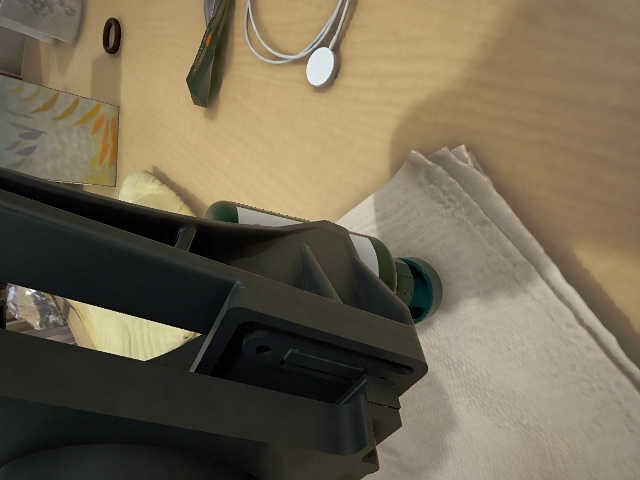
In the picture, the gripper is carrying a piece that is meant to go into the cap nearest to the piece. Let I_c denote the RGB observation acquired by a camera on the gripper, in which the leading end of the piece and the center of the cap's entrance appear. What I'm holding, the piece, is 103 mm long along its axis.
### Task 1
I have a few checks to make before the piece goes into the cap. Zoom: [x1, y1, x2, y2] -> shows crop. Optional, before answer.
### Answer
[330, 210, 450, 330]
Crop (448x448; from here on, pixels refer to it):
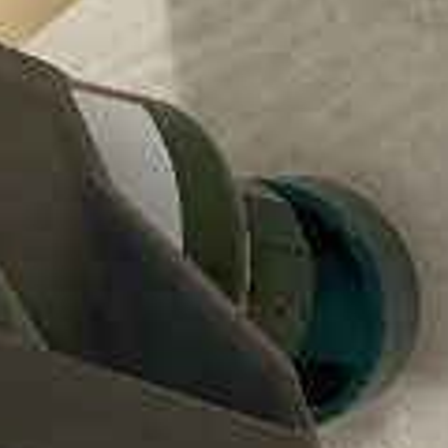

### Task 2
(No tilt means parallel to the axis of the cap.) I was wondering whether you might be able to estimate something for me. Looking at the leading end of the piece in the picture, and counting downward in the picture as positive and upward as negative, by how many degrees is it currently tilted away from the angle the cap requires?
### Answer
+17°

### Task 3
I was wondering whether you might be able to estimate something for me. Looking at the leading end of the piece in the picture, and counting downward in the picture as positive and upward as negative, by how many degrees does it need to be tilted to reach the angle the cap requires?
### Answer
-17°

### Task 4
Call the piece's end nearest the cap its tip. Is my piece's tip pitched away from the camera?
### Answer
No.
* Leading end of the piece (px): (231, 292)
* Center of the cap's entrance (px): (259, 306)
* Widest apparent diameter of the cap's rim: 232 px
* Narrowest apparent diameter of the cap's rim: 205 px
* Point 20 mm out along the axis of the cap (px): (194, 322)
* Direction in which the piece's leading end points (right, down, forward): [0.86, 0.18, 0.47]
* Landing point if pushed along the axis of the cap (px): (258, 285)
